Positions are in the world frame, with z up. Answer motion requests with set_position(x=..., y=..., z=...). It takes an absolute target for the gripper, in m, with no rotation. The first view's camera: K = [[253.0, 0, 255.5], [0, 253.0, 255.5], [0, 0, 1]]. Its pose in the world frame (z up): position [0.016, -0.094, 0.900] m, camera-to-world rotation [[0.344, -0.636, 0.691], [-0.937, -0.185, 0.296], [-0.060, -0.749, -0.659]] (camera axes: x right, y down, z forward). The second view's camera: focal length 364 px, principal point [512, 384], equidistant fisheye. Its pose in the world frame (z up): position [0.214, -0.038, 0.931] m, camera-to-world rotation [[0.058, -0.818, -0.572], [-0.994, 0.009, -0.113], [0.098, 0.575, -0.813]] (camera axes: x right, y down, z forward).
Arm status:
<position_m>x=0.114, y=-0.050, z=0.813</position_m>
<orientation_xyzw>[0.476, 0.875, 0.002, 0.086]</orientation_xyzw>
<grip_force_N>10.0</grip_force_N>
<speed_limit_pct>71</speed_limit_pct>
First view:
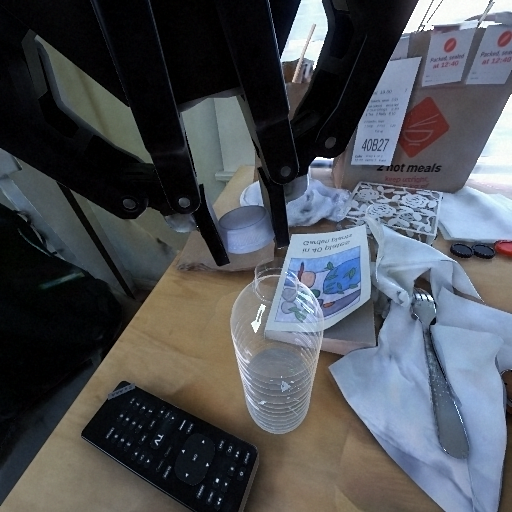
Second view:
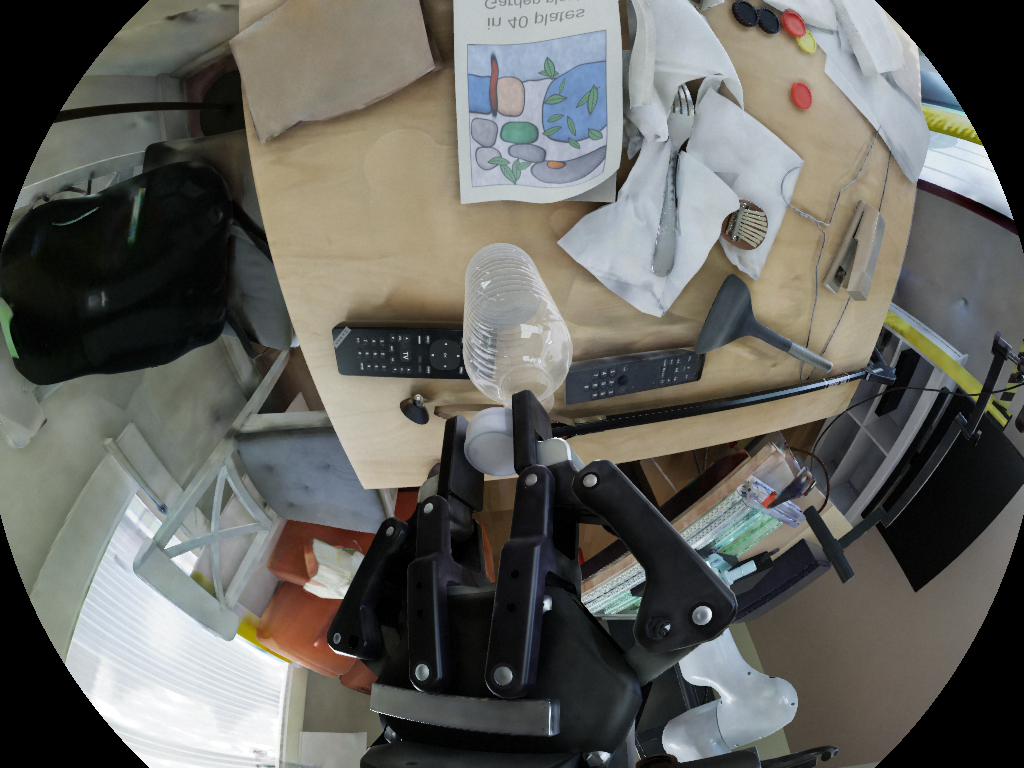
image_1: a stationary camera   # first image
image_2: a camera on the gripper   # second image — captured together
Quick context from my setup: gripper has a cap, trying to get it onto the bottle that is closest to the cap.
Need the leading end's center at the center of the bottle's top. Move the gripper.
set_position(x=0.114, y=-0.064, z=0.783)
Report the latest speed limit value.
71%
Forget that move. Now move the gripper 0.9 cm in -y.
set_position(x=0.114, y=-0.059, z=0.813)
